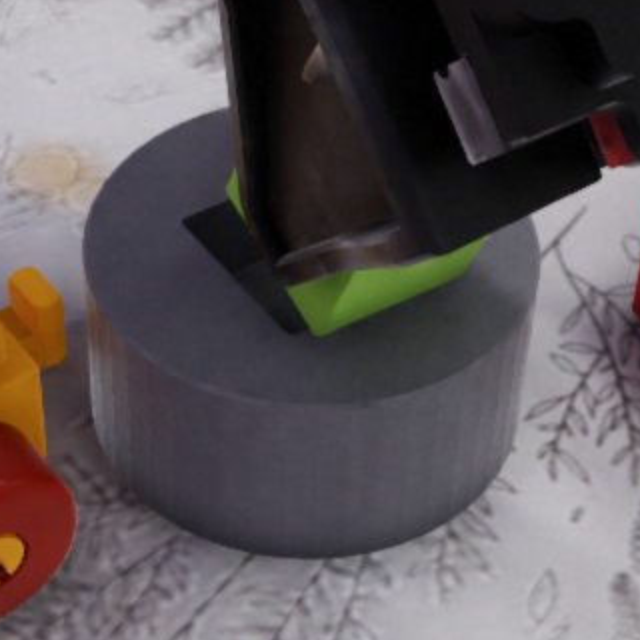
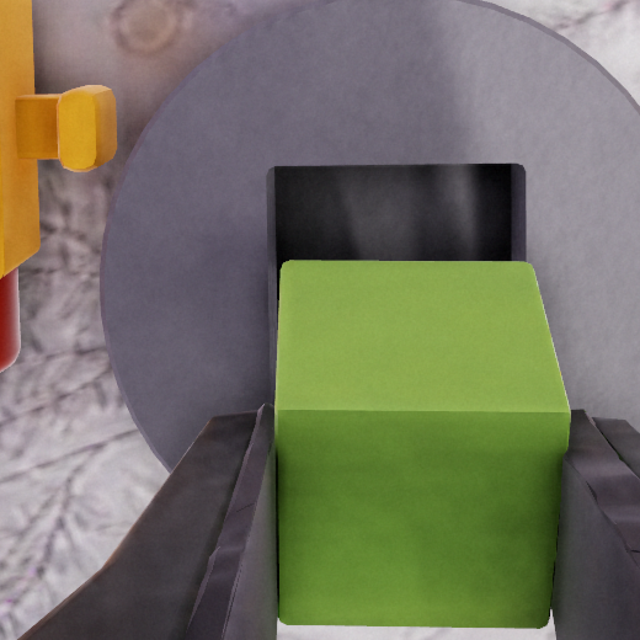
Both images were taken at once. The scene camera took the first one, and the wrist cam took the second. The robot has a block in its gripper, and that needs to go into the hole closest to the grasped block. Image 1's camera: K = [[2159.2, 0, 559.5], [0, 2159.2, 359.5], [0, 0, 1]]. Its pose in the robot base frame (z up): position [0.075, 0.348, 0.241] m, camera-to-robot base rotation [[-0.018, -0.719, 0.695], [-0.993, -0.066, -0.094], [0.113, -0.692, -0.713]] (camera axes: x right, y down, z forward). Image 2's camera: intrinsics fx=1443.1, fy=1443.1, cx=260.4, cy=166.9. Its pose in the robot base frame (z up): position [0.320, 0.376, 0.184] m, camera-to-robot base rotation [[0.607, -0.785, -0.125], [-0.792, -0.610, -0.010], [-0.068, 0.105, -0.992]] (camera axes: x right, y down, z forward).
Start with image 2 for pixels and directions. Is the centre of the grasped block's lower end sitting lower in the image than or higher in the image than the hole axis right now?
lower
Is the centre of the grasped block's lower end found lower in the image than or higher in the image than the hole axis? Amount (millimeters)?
6 mm lower
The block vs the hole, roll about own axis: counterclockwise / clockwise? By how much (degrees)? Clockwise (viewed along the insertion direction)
1.5° clockwise
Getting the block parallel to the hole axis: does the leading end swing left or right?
right
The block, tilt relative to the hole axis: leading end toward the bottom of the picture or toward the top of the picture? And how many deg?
21.2° up
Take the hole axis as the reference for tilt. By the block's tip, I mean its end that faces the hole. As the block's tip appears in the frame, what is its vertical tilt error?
Tip tilted up
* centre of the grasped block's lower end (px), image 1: (344, 234)
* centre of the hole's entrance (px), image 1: (315, 240)
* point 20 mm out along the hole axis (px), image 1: (319, 132)
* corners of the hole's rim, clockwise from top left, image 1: (178, 220), (337, 152), (450, 260), (290, 336)
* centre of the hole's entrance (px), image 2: (396, 292)
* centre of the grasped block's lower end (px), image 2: (402, 361)
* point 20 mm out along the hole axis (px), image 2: (401, 333)
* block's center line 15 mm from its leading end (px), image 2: (411, 453)
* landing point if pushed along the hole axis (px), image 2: (401, 348)
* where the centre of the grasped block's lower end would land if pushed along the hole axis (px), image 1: (342, 264)
